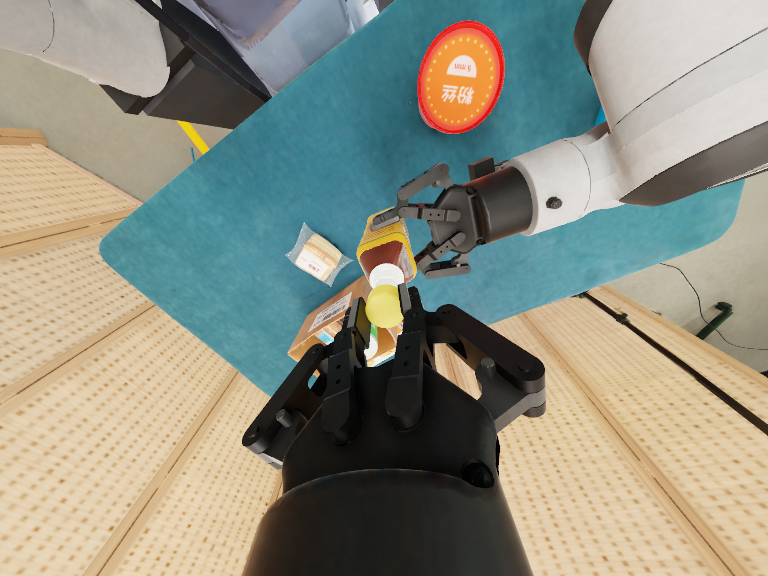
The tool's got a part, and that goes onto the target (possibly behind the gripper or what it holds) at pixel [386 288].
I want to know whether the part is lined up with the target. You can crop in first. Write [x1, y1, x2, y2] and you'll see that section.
[330, 240, 430, 340]
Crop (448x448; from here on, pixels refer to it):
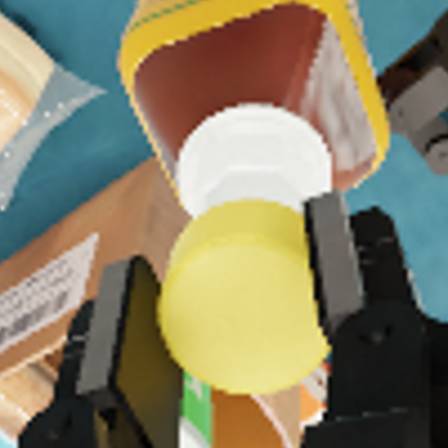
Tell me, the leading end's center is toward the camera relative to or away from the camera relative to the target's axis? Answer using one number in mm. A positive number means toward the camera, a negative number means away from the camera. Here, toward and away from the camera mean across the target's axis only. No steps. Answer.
-2
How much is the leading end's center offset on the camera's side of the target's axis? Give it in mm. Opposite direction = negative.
-2
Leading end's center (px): [253, 276]
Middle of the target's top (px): [253, 219]
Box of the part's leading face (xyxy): [169, 197, 337, 349]
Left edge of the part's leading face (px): [169, 273]
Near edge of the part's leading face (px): [254, 197]
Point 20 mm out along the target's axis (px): [253, 275]
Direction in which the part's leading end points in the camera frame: [0.07, -0.37, 0.93]
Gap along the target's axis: 17 mm
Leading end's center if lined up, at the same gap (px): [253, 267]
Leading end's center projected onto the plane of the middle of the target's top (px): [253, 227]
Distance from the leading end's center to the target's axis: 2 mm
